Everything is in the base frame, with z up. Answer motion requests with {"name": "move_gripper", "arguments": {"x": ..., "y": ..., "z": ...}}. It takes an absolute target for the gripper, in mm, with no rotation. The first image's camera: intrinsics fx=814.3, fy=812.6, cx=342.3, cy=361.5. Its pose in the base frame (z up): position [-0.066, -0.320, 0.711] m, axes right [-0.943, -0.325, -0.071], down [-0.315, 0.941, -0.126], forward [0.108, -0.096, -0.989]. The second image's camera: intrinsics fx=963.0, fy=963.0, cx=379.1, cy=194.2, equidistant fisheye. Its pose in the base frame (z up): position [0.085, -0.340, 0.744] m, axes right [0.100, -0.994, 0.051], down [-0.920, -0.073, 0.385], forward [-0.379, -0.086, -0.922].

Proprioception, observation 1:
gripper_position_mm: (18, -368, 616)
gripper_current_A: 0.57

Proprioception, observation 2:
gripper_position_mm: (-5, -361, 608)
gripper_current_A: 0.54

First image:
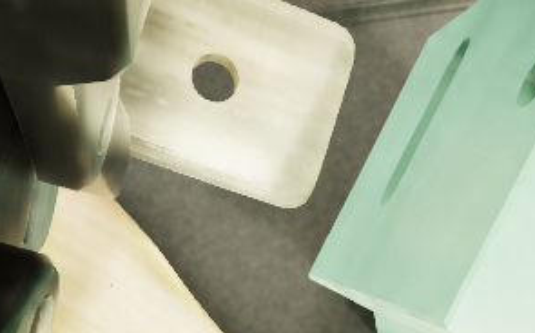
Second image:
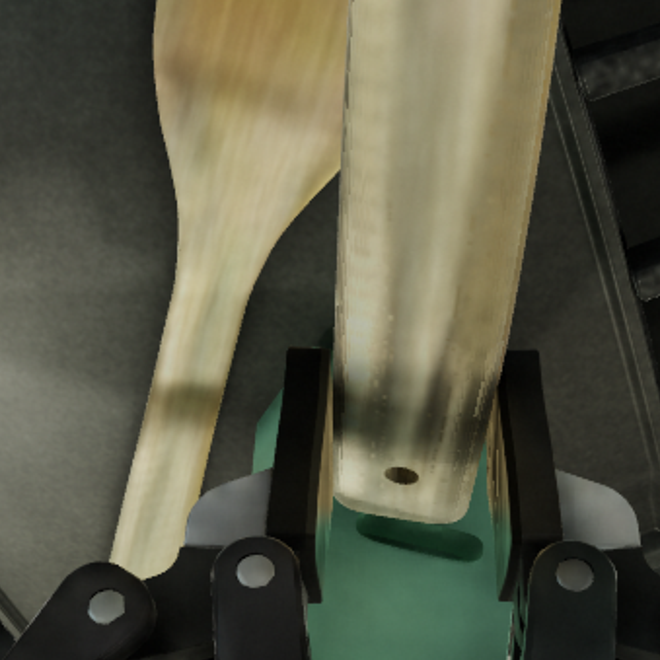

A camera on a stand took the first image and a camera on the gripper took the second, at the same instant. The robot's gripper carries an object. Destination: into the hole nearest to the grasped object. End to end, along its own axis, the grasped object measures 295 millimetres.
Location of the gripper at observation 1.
(18, -368, 616)
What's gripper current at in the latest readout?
0.54 A
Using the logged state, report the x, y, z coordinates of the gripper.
(-5, -361, 608)
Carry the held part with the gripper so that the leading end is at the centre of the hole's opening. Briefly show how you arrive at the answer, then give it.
Now at (-5, -361, 608)
Move by (-12, -6, -4)
x: -5 - 12 = -17
y: -361 - 6 = -367
z: 608 - 4 = 604
Final answer: {"name": "move_gripper", "arguments": {"x": -17, "y": -367, "z": 604}}
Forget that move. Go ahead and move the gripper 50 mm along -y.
{"name": "move_gripper", "arguments": {"x": -5, "y": -411, "z": 608}}
